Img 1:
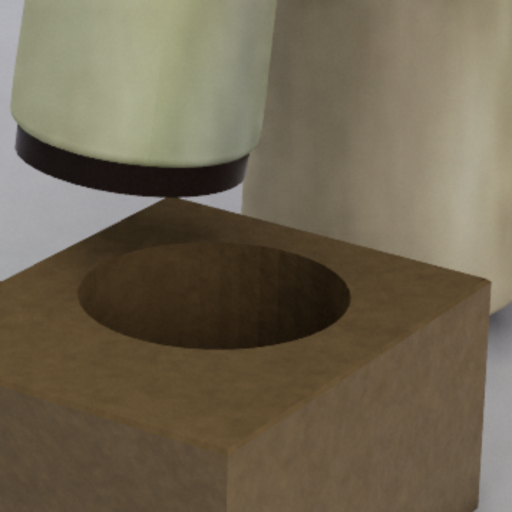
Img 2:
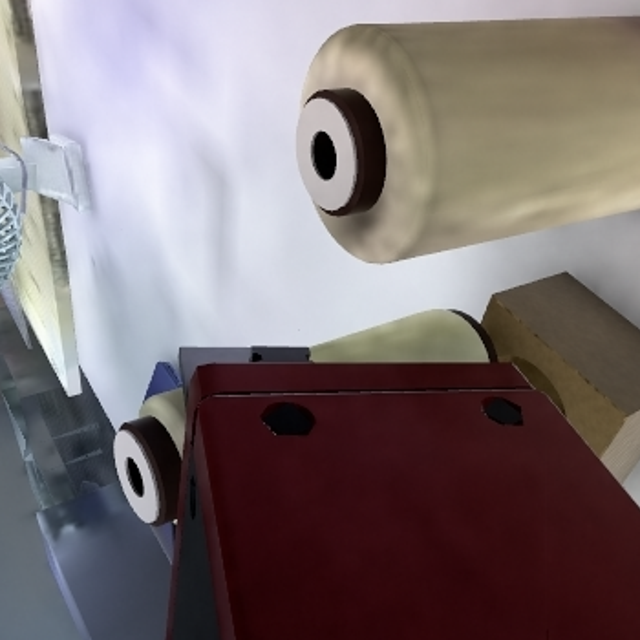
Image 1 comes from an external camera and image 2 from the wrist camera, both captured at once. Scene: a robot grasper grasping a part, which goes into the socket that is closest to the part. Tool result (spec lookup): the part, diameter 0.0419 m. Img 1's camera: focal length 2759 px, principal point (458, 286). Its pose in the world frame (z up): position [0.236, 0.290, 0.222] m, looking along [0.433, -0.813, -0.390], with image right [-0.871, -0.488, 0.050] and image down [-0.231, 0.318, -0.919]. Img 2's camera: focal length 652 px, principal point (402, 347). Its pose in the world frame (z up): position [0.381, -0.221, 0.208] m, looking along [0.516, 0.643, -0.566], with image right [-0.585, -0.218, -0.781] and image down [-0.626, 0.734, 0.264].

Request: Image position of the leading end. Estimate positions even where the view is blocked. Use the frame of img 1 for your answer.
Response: (131, 158)
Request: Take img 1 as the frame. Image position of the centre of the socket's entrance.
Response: (214, 293)
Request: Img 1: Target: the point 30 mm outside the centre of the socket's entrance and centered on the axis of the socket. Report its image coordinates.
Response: (217, 120)
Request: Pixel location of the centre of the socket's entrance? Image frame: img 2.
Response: (519, 413)
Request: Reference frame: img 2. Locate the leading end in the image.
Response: (456, 361)
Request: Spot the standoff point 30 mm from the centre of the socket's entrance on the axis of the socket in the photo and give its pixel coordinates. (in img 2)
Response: (460, 440)
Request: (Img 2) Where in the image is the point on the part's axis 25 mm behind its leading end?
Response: (408, 378)
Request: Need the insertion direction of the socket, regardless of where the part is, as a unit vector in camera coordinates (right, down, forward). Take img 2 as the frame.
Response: [0.78, -0.26, 0.57]
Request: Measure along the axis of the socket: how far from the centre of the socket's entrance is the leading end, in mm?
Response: 14.8 mm
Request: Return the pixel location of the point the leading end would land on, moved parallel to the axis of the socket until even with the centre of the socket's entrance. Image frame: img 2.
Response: (485, 350)
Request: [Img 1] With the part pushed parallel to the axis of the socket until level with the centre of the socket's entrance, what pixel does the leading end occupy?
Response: (130, 240)
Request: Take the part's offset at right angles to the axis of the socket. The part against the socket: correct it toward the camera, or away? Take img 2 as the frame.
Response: toward the camera
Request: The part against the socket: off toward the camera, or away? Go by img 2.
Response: away
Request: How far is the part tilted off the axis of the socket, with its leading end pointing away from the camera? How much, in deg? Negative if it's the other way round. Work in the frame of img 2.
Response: 7
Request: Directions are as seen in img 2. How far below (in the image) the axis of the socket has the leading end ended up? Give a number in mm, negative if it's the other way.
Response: -26.4
